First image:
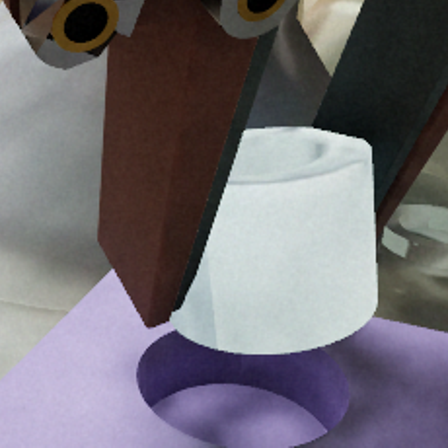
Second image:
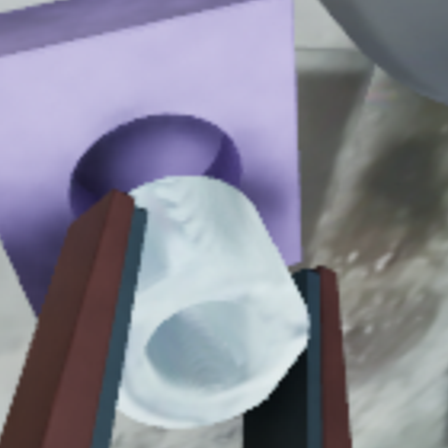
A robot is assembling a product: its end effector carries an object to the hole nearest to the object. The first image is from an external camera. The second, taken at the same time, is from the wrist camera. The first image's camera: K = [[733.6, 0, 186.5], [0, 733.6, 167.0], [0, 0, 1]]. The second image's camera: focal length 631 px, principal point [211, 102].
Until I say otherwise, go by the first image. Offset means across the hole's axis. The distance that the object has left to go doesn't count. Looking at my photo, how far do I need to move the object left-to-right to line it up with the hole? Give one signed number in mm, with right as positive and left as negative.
-3.7 mm
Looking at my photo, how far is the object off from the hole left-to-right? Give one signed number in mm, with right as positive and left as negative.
+3.7 mm
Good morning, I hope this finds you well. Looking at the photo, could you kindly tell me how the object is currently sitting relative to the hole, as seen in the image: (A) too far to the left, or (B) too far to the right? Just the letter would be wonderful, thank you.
B
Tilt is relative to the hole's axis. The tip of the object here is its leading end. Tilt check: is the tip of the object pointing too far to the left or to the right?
right
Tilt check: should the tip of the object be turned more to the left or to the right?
left
